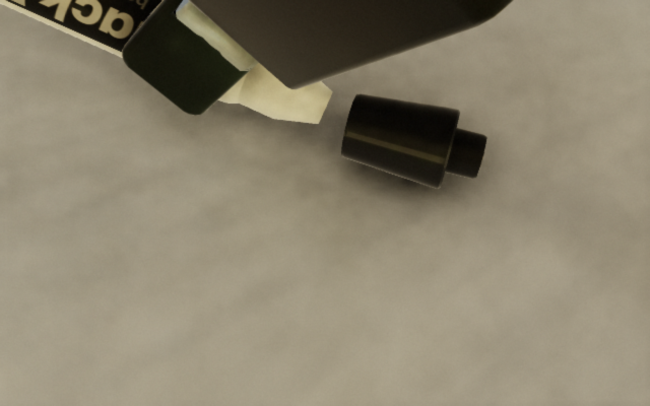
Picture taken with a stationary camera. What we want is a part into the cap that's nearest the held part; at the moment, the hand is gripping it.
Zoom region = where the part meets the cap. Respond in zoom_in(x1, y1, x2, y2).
zoom_in(210, 0, 420, 210)
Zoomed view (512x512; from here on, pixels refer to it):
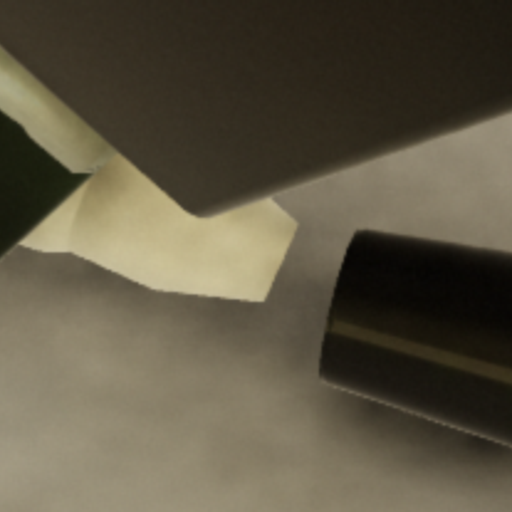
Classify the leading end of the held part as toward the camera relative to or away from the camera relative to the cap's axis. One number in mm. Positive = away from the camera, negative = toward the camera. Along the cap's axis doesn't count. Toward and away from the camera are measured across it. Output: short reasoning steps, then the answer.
Leading end at (281, 263), cap at (343, 306)
Gap along the axis ≈ 6.8 mm
Pushed straight in, it lands at (350, 280)
Its miss has a component of 0.5 px away from the camera
Scale that way ≈ 1.25 px/mm
Offset = 0.5 / 1.25 = 0.4 mm
Answer: 0.4
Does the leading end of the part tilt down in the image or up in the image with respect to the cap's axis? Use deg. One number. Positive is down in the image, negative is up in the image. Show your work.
Leading end at (281, 263)
10 mm back along its center line: (184, 219)
If it were straight, that would be at (180, 238)
The difference has a component of 19.8 px up in the image
At about 10.67 px/mm, that's 19.8 / 10.67 = 1.9 mm
Its rear end leans asin(1.9 / 10) = 11° that way, so its leading end points down in the image
Answer: 11
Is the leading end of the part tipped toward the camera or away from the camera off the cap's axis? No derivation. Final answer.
Away
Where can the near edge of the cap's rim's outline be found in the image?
(334, 304)
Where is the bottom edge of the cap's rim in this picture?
(325, 381)
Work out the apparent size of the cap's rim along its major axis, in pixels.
154 px
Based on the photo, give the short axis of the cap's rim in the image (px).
18 px
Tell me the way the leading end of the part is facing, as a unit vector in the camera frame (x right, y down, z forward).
[0.91, 0.41, 0.05]
